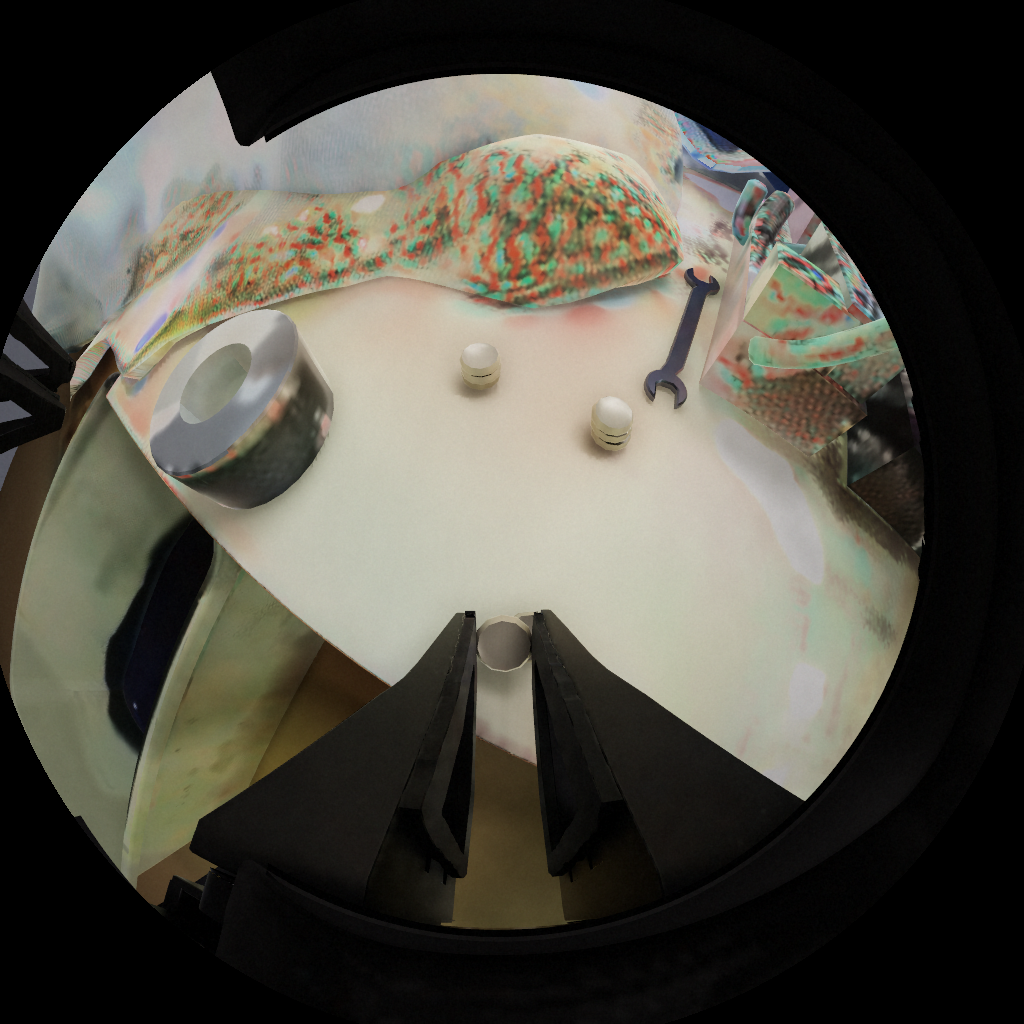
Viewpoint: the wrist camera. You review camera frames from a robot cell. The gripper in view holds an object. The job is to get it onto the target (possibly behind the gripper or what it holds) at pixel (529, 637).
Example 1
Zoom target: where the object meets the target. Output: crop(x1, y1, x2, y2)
crop(420, 550, 600, 730)
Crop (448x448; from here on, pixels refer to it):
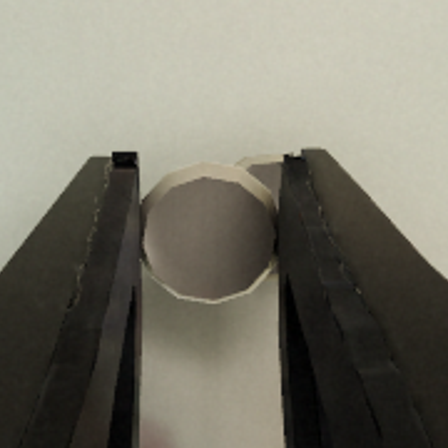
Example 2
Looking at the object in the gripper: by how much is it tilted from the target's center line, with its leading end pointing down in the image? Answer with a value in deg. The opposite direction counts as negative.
-15
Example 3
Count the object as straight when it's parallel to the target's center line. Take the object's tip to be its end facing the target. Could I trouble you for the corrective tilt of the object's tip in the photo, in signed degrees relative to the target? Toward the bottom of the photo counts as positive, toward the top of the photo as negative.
+15°
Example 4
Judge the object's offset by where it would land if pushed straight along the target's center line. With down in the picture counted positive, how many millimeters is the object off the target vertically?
1 mm
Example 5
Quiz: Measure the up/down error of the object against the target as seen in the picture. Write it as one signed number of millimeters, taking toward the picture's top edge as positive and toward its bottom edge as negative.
-1 mm
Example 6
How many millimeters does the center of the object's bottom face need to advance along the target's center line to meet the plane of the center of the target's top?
Hard to tell when looking along the axis: roughly 2 to 15 mm. A side view would help.
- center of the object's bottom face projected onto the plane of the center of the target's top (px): [208, 225]
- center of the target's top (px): [273, 218]
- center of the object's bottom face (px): [208, 227]
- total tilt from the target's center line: 15°
